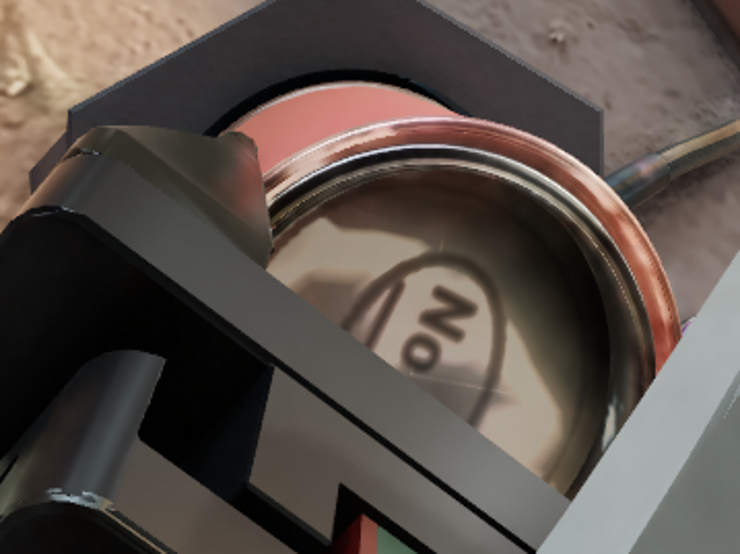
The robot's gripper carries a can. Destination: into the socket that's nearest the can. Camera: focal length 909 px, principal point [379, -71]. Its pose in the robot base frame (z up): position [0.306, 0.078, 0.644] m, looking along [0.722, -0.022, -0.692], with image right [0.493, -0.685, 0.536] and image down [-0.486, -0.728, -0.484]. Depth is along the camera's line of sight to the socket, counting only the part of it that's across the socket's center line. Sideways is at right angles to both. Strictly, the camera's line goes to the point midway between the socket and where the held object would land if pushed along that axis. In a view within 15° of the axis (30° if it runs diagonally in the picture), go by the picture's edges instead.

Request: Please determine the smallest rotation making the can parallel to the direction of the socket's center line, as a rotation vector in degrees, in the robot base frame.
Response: [-3, 0, -2]
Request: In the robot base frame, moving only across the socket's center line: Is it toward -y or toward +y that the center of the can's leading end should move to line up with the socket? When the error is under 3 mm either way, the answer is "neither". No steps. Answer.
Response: neither
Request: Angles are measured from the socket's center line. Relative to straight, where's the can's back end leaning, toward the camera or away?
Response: It's leaning away from the camera.
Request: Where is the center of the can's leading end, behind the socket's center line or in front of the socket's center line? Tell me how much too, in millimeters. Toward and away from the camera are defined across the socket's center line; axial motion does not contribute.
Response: In front, 0.5 mm
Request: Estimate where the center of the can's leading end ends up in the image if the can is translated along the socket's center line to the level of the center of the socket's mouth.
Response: [343, 269]
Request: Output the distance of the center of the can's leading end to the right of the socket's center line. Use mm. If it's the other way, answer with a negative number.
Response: -0.2
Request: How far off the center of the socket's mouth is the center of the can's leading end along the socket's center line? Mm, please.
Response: 4.3 mm
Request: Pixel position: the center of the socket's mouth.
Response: [345, 270]
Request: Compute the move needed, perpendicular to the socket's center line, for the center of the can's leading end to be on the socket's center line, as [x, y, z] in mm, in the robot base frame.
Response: [0.0, -0.5, 0.0]
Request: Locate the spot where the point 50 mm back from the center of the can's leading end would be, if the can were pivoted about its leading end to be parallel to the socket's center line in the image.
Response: [384, 356]
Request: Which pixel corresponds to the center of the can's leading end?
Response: [346, 274]
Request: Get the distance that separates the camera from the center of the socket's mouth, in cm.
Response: 20.8 cm
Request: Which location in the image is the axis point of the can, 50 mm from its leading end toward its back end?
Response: [396, 367]
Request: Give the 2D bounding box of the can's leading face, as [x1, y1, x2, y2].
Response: [150, 82, 525, 475]
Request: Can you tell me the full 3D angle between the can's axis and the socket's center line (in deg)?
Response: 3°
